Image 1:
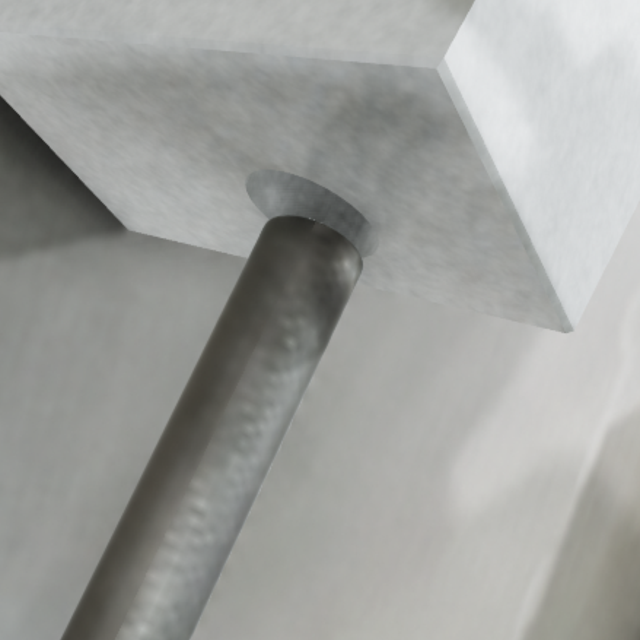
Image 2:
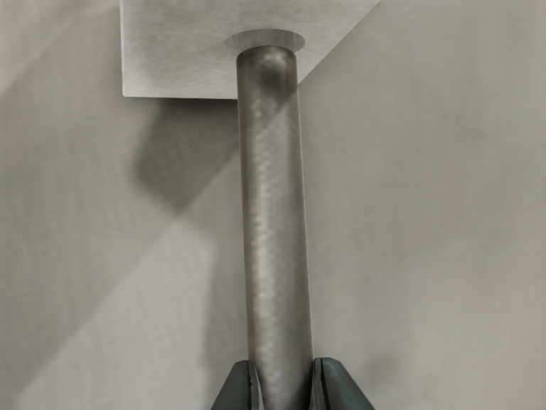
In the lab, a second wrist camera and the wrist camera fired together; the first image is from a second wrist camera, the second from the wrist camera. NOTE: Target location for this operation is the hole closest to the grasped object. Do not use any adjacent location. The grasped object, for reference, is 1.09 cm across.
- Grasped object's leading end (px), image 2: (266, 56)
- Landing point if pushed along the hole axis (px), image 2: (265, 39)
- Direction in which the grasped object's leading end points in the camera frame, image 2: [-0.05, -0.99, 0.16]
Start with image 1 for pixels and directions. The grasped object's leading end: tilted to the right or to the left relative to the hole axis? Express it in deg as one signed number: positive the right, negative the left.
-3
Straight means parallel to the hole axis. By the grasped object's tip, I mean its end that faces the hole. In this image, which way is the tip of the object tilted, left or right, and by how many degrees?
Left, 3 degrees
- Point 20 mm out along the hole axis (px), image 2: (268, 151)
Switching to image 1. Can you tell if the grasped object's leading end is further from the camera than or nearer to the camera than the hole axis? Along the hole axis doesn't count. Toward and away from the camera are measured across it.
Nearer
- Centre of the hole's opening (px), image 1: (311, 215)
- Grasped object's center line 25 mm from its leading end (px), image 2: (272, 192)
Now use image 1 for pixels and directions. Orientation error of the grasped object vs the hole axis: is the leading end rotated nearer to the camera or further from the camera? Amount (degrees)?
Further, 4 deg
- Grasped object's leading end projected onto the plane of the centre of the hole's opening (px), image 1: (329, 217)
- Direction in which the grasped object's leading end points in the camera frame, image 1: [0.43, -0.88, 0.22]
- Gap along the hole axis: 3.1 mm
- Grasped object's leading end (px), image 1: (315, 242)
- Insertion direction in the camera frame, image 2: [-0.04, -1.00, 0.08]
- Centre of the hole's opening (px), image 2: (264, 44)
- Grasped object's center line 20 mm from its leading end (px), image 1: (233, 415)
